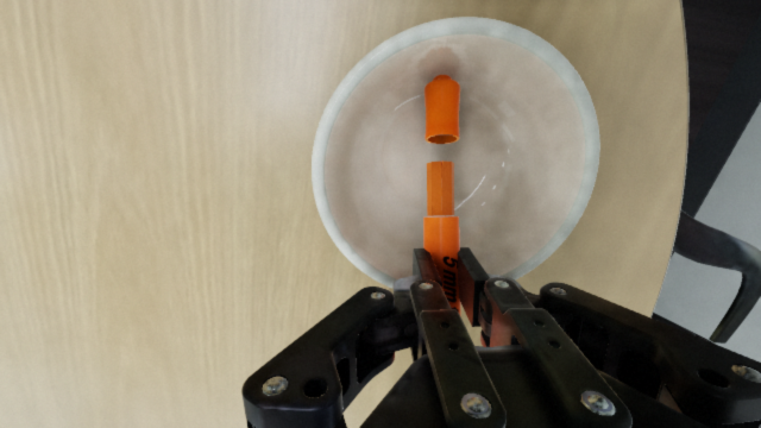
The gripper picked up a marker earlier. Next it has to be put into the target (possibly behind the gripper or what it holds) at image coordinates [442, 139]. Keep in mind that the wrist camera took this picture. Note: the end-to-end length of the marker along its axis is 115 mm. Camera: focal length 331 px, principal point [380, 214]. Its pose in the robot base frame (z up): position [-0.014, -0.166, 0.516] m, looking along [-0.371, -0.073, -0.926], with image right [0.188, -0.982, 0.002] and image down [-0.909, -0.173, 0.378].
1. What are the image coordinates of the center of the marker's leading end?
[440, 163]
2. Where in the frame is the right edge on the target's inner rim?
[456, 138]
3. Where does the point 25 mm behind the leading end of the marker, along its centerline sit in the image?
[440, 212]
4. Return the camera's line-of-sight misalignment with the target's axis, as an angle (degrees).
73.2
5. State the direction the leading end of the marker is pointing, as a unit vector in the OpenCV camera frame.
[-0.02, -1.00, -0.01]
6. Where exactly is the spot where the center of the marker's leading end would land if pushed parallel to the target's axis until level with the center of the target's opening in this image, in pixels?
[440, 136]
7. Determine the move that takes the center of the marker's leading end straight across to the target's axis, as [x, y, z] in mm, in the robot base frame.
[-1.7, -2.2, -4.1]
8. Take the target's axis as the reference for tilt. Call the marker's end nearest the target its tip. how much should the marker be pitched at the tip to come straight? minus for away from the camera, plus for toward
-5.0°
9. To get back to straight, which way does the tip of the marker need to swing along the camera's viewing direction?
Away from the camera
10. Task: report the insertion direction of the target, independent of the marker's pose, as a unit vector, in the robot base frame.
[0.88, 0.15, -0.45]
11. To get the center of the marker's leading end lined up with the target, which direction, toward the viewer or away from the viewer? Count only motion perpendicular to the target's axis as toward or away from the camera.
Away
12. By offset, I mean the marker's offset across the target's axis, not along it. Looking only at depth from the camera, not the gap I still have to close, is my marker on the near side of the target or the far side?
It's on the near side.
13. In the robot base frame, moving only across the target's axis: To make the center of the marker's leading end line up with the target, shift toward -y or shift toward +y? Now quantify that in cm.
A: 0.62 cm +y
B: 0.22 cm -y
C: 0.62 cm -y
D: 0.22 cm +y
B
